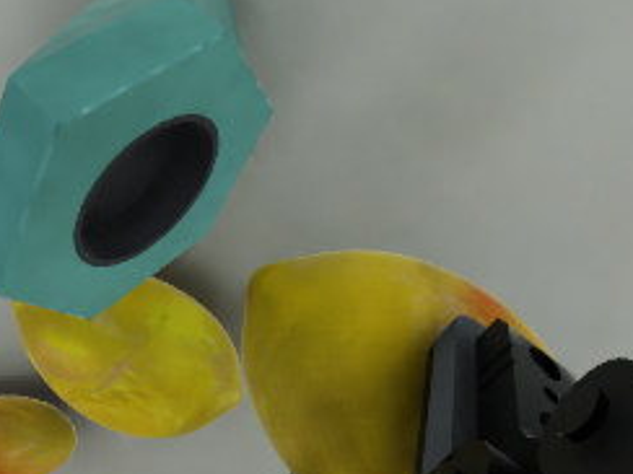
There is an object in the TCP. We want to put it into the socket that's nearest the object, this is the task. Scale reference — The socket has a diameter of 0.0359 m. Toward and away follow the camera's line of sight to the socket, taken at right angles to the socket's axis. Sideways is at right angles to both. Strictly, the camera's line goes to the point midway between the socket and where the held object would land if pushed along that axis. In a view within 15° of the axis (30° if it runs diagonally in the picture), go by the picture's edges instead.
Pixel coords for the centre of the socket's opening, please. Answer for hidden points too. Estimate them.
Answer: (150, 193)
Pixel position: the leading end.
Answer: (254, 272)
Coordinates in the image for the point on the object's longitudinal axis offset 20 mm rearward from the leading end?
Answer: (333, 341)
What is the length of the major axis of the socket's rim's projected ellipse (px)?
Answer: 172
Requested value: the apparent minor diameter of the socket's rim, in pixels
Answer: 82
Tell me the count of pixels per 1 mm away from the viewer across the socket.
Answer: 2.3
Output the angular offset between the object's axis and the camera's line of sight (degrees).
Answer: 81
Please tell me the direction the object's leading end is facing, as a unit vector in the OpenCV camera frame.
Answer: [-0.75, -0.62, 0.24]
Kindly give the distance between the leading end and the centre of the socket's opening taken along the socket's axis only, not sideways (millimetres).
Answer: 28.3
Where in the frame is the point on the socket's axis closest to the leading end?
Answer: (246, 281)
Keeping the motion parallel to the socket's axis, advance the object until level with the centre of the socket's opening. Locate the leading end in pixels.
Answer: (156, 185)
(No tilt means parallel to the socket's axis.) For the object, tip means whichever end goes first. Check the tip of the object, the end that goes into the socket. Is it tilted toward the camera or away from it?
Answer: Toward the camera
